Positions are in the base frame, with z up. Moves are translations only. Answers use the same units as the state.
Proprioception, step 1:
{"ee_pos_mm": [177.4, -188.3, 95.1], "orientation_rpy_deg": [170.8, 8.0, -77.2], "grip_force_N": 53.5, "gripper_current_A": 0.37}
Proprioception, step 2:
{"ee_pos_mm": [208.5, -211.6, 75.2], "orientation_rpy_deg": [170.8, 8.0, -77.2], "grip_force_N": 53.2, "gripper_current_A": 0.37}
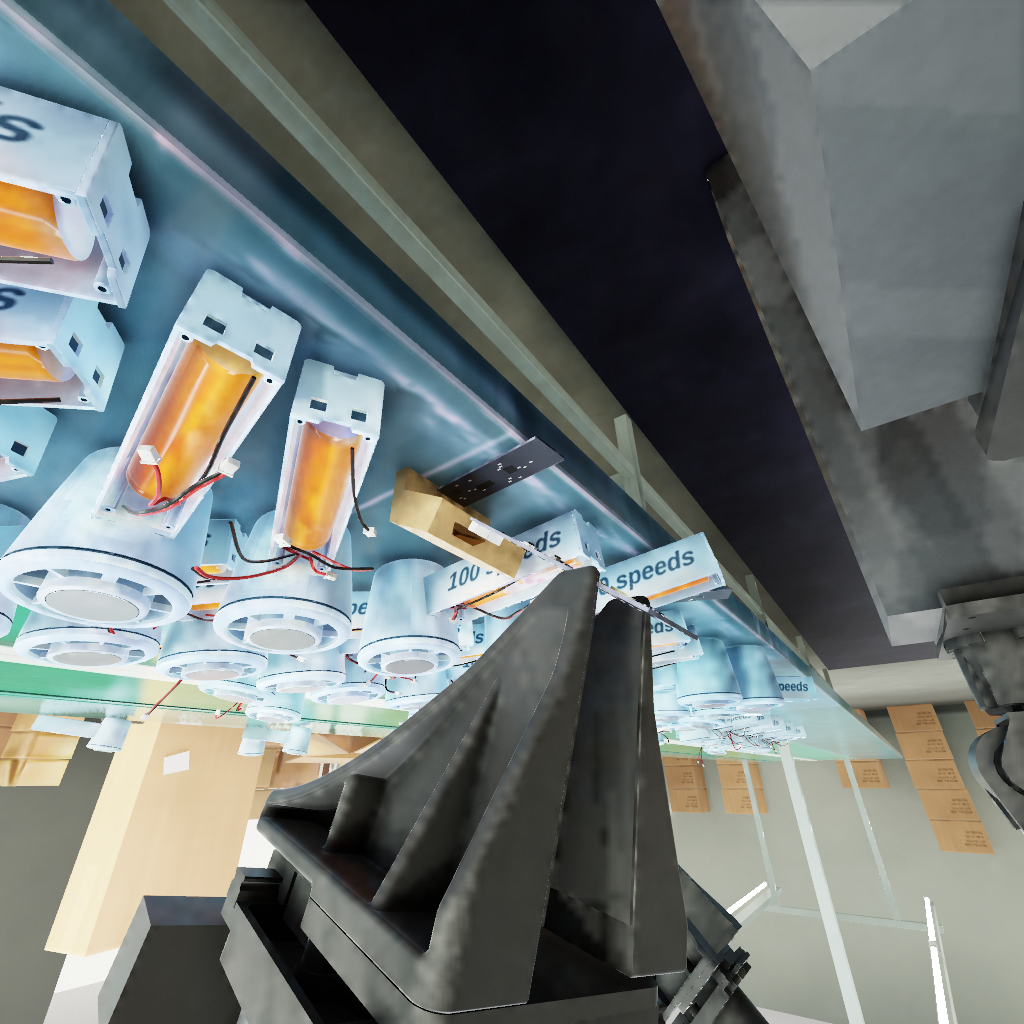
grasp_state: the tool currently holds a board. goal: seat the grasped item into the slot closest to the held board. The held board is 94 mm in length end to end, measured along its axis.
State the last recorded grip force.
53.2 N

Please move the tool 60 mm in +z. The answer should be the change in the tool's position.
[0.0, 0.0, 60.0]

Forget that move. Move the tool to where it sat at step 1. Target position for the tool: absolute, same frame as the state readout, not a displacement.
[177.4, -188.3, 95.1]
